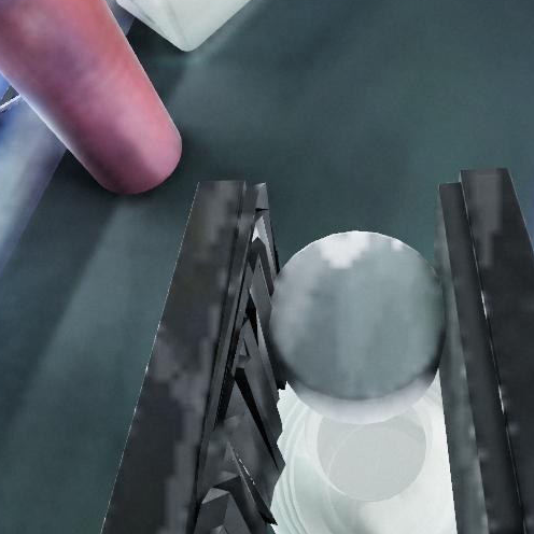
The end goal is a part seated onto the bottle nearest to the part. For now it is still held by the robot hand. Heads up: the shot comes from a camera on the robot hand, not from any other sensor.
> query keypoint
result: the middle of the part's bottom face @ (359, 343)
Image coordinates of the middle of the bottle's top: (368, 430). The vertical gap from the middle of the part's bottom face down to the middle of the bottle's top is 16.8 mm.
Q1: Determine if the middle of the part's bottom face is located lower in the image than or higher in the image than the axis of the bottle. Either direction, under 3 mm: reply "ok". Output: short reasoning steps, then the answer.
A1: Leading end at (359, 343), bottle at (368, 430)
Gap along the axis ≈ 16.8 mm
Pushed straight on, it lands at (363, 365)
Its miss has a component of 64.3 px up in the image
Scale that way ≈ 5.86 px/mm
Offset = 64.3 / 5.86 = 11.0 mm
=> higher
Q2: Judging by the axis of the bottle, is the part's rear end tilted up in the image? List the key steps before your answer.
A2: Leading end at (359, 343)
10 mm back along its center line: (356, 318)
If it were straight, that would be at (356, 326)
The difference has a component of 8.0 px up in the image
At about 6.96 px/mm, that's 8.0 / 6.96 = 1.1 mm
Its rear end leans asin(1.1 / 10) = 6° that way, so its leading end points down in the image
=> yes
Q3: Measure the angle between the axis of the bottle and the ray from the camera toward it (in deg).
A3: 6°
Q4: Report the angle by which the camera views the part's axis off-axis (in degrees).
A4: 20°
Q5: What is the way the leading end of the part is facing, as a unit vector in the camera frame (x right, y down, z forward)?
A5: [0.08, 0.51, 0.86]
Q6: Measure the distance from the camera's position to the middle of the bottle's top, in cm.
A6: 11.3 cm
